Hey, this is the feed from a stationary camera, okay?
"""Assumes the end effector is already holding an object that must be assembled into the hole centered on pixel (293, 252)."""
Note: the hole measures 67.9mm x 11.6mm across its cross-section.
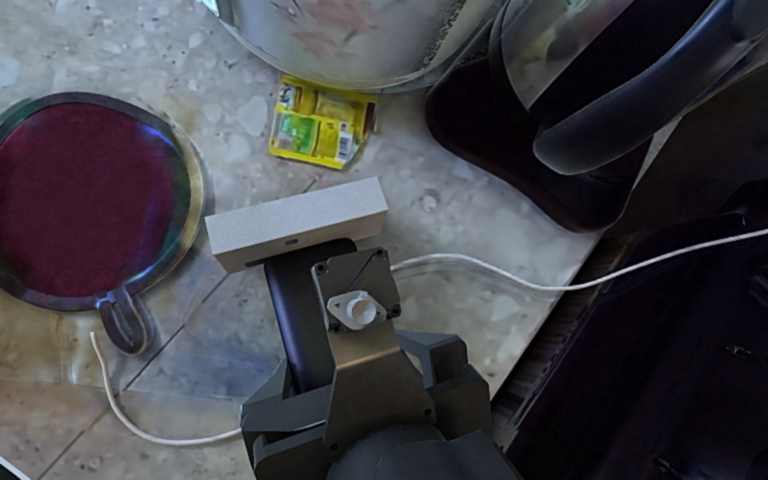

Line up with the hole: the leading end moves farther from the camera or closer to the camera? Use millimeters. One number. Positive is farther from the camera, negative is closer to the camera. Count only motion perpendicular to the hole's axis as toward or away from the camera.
+2.6
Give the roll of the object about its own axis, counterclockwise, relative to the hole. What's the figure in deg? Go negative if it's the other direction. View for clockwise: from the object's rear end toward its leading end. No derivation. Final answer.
-1
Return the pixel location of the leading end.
(308, 247)
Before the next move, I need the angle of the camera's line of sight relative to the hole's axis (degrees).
72°
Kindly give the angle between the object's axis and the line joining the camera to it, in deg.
70°
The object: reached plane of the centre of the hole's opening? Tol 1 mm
Yes
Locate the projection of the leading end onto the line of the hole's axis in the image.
(293, 252)
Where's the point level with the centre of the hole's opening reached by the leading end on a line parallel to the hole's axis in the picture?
(308, 247)
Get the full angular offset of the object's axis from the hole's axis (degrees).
1°
